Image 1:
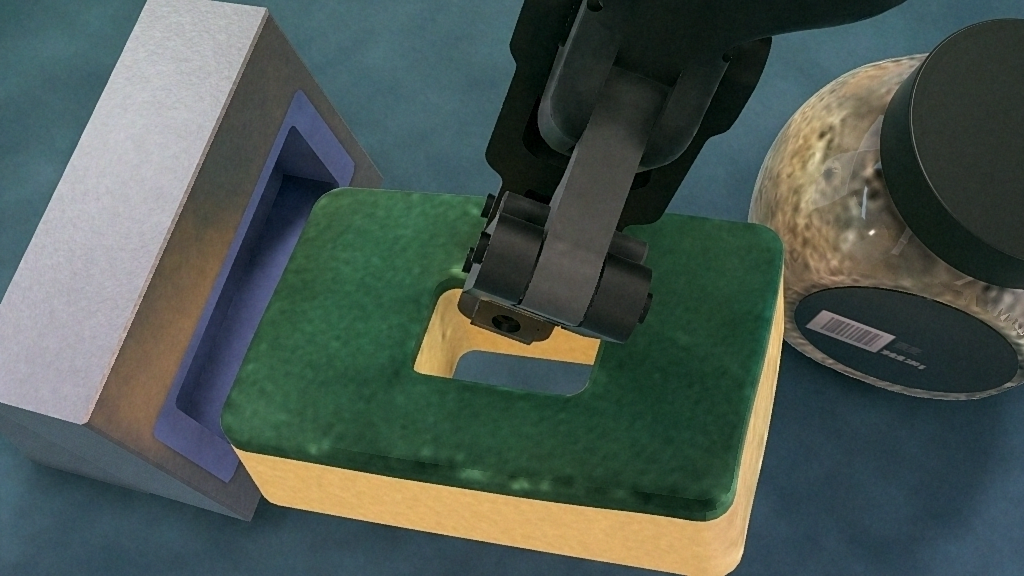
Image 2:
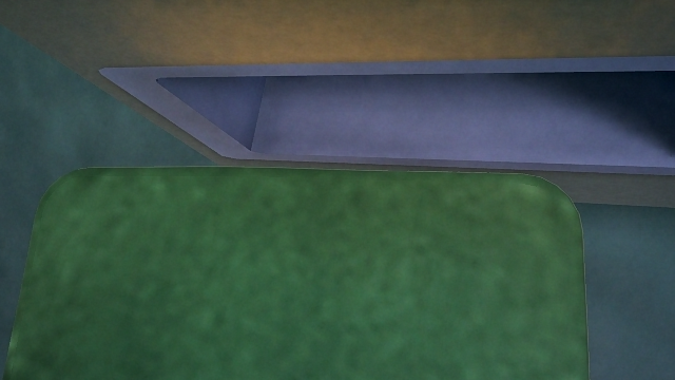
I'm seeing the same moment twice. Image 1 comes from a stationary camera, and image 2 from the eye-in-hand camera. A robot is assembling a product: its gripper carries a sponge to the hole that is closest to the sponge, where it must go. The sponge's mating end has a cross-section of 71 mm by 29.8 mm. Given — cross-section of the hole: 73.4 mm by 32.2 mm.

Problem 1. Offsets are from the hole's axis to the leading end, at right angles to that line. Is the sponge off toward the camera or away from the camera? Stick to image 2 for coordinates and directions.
away from the camera
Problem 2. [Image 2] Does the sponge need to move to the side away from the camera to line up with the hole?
No
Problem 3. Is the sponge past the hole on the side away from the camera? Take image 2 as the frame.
Yes
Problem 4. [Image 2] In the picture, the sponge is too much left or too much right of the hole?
Too much left
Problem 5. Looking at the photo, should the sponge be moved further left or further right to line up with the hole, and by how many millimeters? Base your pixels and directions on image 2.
Further right, 12.3 mm
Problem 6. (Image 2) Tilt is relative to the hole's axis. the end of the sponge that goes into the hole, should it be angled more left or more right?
right
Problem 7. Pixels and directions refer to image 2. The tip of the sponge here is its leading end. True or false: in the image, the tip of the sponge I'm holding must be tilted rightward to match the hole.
True
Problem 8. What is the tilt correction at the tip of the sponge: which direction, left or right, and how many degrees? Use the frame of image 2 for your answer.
Right, 6°
